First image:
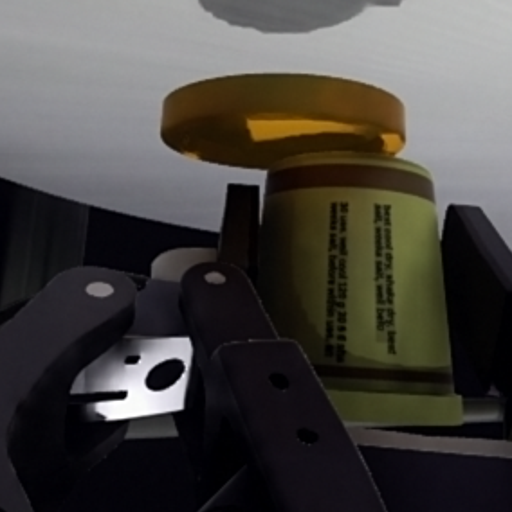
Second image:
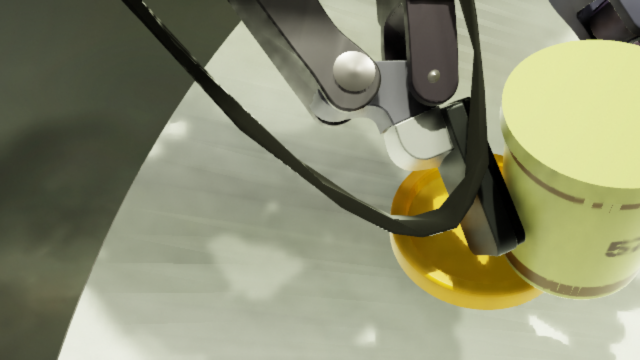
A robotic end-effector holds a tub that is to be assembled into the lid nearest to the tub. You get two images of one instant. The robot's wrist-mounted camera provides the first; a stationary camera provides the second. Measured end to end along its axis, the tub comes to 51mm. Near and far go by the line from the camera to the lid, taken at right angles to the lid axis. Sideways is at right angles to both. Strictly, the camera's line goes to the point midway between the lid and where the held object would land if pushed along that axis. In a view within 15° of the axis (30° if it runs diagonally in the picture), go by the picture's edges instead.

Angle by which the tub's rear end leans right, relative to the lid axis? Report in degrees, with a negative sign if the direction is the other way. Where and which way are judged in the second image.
-2

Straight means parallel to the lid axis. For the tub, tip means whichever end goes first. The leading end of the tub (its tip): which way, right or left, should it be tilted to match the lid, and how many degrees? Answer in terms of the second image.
Left, 2°

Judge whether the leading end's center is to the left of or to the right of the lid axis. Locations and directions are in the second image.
Right

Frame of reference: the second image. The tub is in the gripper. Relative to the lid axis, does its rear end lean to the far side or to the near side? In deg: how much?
1 deg to the far side
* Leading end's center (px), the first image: (348, 171)
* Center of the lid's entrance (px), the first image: (281, 145)
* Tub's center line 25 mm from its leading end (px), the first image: (347, 283)
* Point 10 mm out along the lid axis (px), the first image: (279, 193)
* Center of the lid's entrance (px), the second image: (480, 217)
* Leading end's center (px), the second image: (569, 242)
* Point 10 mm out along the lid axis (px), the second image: (484, 195)
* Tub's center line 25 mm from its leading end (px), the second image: (586, 182)
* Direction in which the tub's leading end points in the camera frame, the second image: [0.07, 0.65, 0.76]
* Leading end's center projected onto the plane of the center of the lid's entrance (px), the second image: (568, 244)
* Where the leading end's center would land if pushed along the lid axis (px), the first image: (348, 168)

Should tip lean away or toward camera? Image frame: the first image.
toward

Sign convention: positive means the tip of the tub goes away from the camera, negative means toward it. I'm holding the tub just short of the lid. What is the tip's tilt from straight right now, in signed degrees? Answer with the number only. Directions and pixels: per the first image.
2

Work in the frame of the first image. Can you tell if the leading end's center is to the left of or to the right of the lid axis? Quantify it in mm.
14.6 mm right
